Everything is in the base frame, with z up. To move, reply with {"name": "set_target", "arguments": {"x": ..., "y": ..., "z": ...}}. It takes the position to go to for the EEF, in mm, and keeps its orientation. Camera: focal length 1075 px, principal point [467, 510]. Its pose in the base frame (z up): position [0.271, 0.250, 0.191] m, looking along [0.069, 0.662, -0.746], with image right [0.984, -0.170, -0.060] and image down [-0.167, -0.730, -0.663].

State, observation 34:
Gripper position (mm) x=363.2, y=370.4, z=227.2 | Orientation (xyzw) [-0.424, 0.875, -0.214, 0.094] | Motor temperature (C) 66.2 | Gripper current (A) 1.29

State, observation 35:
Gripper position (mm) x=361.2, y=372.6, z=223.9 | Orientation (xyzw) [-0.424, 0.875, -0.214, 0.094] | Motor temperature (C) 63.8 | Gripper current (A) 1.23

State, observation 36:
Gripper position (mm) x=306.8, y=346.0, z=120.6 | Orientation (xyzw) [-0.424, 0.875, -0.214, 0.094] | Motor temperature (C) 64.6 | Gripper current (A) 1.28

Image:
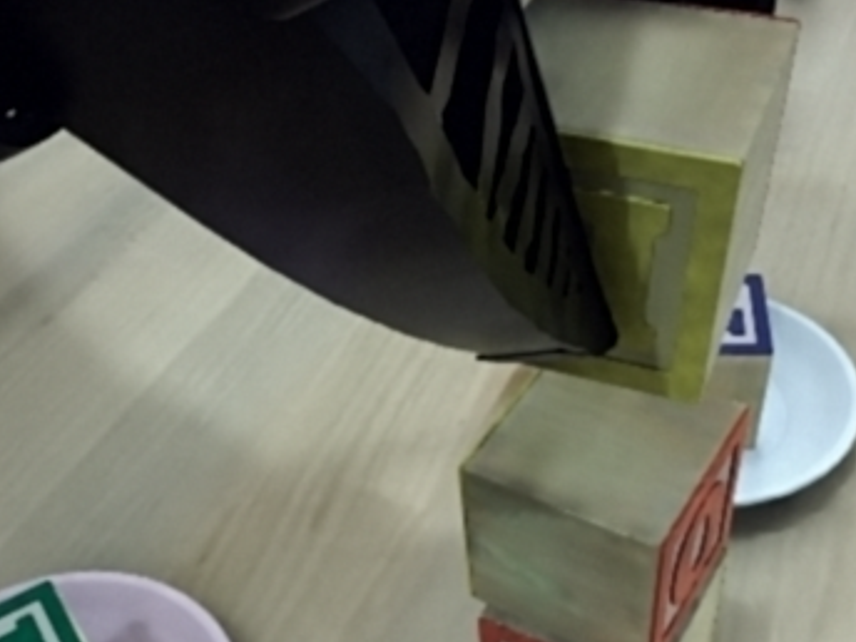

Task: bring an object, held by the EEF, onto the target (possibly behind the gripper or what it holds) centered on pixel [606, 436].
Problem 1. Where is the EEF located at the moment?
x=306.8, y=346.0, z=120.6

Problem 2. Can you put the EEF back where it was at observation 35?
{"name": "set_target", "arguments": {"x": 361.2, "y": 372.6, "z": 223.9}}

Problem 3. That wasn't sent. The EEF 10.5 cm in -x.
{"name": "set_target", "arguments": {"x": 201.8, "y": 346.0, "z": 120.6}}

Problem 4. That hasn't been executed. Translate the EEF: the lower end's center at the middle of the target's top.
{"name": "set_target", "arguments": {"x": 307.2, "y": 345.5, "z": 97.7}}
